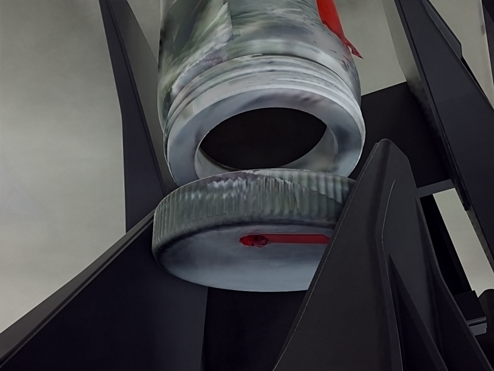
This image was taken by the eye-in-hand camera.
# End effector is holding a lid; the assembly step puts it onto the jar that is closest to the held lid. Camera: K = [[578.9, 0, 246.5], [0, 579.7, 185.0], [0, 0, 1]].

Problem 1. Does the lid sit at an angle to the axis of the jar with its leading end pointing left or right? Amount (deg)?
Right, 7 degrees

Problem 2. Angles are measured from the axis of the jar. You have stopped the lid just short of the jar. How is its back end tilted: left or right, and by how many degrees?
Left, 7°

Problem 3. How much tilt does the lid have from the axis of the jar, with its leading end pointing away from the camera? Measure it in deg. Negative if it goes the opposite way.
-13

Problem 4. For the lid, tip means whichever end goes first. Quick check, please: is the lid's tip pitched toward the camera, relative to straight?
Yes

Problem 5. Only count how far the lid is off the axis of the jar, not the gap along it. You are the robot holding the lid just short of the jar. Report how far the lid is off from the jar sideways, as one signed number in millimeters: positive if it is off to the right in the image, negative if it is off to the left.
-0.7 mm

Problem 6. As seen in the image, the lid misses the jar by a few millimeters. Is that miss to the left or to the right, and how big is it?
To the left, 0.7 mm

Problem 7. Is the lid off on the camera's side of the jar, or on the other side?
the other side

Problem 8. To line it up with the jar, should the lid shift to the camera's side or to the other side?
the camera's side

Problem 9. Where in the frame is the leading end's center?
[272, 218]

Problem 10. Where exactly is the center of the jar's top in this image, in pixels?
[266, 159]

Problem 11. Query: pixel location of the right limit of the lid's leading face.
[390, 214]

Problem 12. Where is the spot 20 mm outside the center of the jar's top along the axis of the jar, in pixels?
[277, 232]

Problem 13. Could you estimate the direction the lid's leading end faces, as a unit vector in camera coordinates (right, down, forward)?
[0.00, -0.91, 0.41]

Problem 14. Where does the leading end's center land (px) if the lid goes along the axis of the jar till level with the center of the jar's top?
[266, 178]
